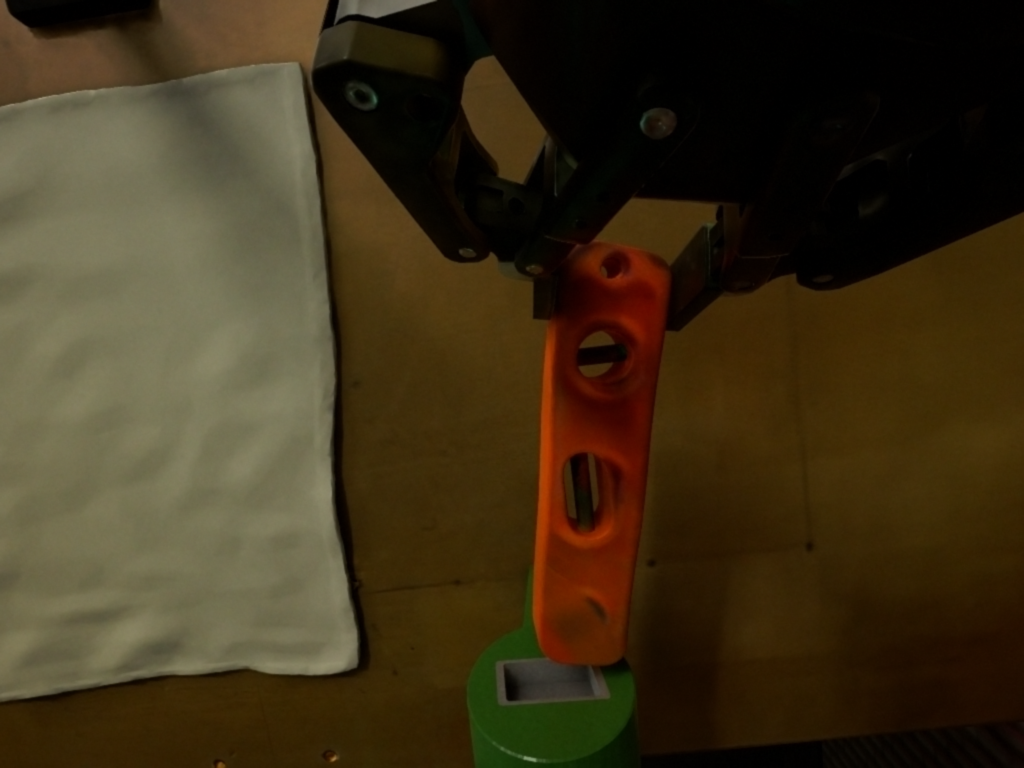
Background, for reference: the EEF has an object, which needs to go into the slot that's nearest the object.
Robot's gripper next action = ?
Tilt the object's tail end 8 degrees left and 2 degrees to the far side, pivoting on its leading end. Shift the object 13 mm left and 2 mm to the near side. Then push it straight in.
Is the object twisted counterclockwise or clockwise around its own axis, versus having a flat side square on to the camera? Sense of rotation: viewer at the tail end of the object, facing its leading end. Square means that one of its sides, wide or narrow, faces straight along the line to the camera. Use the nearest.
counterclockwise
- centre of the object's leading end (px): (576, 650)
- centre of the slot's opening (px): (549, 678)
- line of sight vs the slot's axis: 48 degrees
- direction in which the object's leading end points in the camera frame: [-0.05, 0.99, 0.17]
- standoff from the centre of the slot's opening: 11 mm
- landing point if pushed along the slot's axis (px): (578, 673)
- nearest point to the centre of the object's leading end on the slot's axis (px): (547, 655)
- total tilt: 9 degrees
